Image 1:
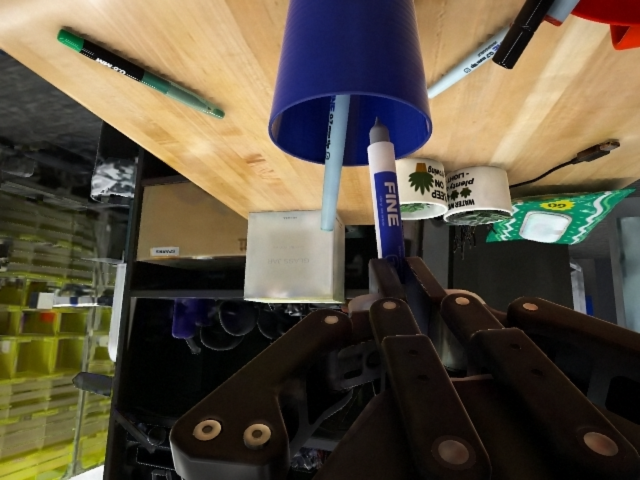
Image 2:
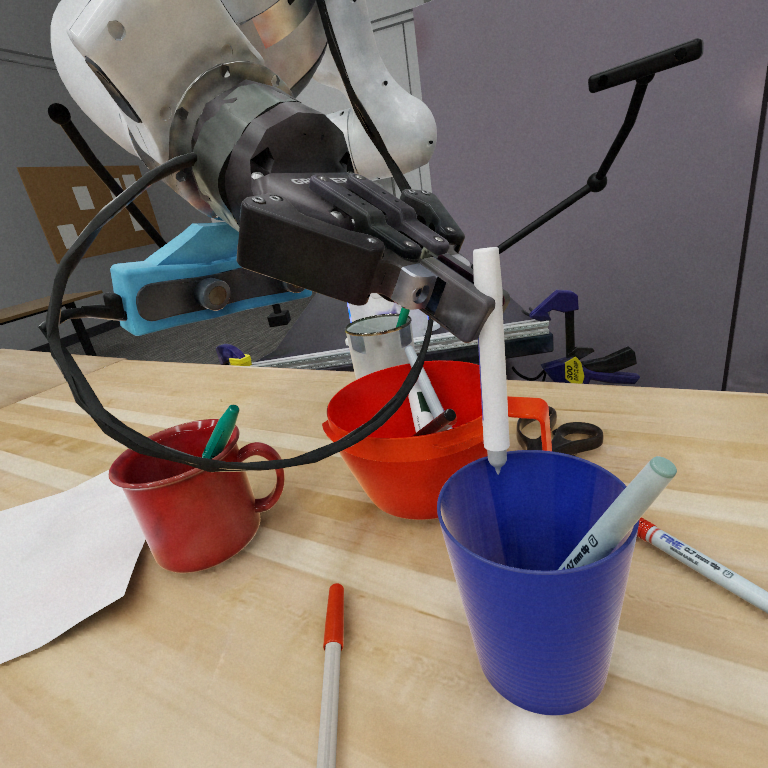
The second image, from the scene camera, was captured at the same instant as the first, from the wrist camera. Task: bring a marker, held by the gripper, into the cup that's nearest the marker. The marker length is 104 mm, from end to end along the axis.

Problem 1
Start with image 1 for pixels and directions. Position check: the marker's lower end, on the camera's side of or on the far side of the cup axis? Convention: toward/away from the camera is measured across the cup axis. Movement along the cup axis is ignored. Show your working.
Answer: Image 1: leading end at (377, 116), cup at (349, 136)
Image 2: leading end at (498, 474), cup at (531, 500)
Let g be the gap along the axis, d the offset away from image 1's camera, and s the offset to the right in image 1
s ≈ 13.5 mm
In image 1 it looks -8.7 mm out along the axis: 0.9 g + 0.43 d - 0.02 s = -8.7
In image 2 it looks -14.5 mm across the axis (right is positive): 0.95 d + 0.33 s = -14.5
Solving: g = 0.2 mm, d = -20.0 mm
So: camera's side

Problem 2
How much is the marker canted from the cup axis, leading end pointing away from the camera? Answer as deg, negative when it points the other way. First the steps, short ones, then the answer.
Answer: If it were straight, the marker would be seen about 62° from end-on
It's seen about 62° from end-on
Its tail end leans 62 - 62 = 0°
So: 0

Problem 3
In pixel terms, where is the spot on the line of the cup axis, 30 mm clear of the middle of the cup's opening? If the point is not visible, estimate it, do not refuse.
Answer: (348, 193)

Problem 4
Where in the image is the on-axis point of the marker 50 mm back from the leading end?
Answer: (387, 223)

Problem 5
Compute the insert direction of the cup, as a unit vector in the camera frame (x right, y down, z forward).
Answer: [0.02, -0.98, 0.19]

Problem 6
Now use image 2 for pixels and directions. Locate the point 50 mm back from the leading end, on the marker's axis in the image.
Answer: (492, 374)

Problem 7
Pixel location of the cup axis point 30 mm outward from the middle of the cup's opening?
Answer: (528, 439)

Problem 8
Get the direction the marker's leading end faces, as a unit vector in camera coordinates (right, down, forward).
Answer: [0.13, 0.94, 0.31]

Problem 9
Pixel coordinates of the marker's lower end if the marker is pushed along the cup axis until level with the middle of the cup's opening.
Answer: (498, 474)

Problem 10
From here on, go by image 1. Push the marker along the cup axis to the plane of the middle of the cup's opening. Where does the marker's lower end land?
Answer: (377, 116)

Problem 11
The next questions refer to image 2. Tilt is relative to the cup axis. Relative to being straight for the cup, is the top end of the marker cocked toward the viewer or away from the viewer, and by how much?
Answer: Away from the viewer, 5°

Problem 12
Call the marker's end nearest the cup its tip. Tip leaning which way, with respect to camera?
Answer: Toward the camera.

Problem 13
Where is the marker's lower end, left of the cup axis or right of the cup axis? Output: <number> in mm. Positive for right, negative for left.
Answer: -13.7

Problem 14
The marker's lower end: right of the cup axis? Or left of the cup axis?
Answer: left
